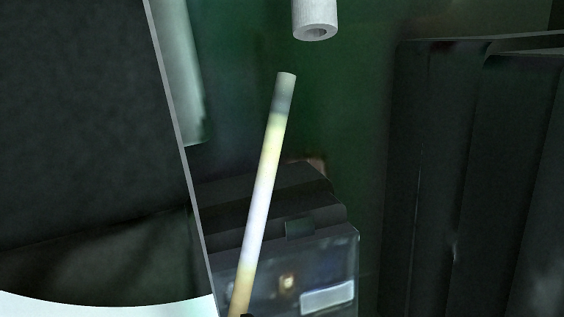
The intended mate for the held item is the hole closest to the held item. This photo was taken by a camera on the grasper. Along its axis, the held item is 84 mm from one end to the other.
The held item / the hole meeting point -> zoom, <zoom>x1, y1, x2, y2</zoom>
<zoom>190, 20, 380, 210</zoom>
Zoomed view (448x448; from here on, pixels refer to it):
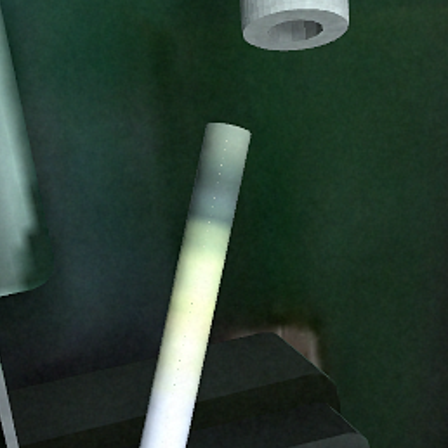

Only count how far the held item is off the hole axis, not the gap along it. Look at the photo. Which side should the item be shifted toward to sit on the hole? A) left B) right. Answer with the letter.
B

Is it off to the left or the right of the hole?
left

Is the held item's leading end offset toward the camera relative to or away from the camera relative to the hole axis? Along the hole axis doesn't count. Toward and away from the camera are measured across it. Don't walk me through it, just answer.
away

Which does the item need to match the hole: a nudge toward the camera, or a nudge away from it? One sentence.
It needs a nudge toward the camera.

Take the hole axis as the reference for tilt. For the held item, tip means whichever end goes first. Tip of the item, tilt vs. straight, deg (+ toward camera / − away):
2°

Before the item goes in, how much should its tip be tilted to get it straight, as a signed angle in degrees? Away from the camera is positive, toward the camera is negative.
+2°
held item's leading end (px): [228, 129]

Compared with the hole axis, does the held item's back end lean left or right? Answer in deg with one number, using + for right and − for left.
-15

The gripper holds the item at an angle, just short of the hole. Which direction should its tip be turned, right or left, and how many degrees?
Left, 15 degrees
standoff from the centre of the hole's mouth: 0.88 cm
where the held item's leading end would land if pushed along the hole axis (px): [224, 46]
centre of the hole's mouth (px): [295, 31]
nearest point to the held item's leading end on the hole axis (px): [299, 116]
